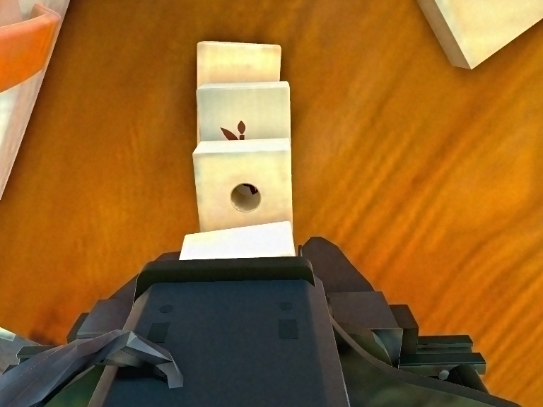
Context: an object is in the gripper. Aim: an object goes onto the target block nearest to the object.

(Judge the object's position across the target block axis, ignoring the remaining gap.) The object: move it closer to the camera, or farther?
Closer

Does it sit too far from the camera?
Yes.

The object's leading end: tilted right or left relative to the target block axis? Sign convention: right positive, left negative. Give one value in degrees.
-3

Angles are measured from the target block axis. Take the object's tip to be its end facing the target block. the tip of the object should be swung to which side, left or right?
right

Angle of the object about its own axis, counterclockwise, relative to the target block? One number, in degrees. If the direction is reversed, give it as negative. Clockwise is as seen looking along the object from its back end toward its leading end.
6

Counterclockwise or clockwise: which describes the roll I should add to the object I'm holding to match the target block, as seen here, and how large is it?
Clockwise, 6°.

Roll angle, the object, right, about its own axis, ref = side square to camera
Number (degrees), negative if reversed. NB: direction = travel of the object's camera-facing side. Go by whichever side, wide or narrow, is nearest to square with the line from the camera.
-12

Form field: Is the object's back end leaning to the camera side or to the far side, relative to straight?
The back end leans 10° to the far side.

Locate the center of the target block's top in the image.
[244, 195]

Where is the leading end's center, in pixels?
[245, 267]

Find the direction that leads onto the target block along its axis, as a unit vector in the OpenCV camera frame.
[0.01, -0.34, 0.94]

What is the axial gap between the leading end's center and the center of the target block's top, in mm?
14.7 mm

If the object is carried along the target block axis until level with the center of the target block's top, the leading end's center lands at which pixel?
[248, 246]
